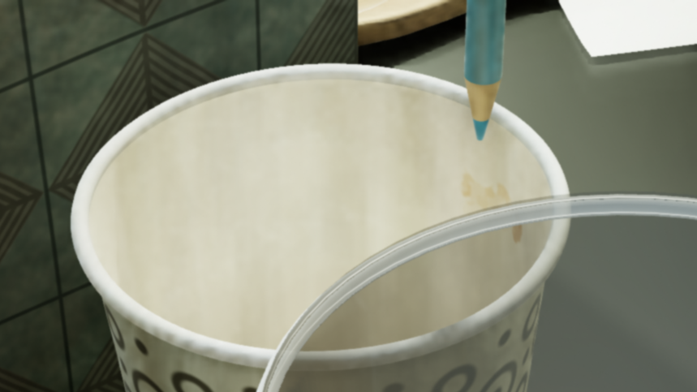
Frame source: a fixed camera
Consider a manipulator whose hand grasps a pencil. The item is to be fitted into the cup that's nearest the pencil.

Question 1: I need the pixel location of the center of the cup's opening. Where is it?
[320, 198]

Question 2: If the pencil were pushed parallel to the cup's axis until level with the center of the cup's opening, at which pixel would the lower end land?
[479, 143]

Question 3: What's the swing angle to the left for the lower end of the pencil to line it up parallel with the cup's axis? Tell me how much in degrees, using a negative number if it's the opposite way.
-1

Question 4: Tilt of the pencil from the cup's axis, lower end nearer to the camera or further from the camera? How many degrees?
0°

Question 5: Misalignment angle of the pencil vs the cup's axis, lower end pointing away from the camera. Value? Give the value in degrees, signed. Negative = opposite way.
0

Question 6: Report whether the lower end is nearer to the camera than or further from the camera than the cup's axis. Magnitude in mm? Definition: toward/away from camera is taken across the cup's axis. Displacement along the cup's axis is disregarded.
16.6 mm further

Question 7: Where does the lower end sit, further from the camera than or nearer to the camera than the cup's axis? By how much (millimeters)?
16.6 mm further

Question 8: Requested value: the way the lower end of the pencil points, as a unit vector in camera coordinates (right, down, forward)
[0.01, 0.80, 0.60]

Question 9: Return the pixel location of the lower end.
[479, 139]

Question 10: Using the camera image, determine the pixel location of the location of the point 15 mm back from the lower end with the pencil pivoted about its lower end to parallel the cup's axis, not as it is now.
[481, 71]
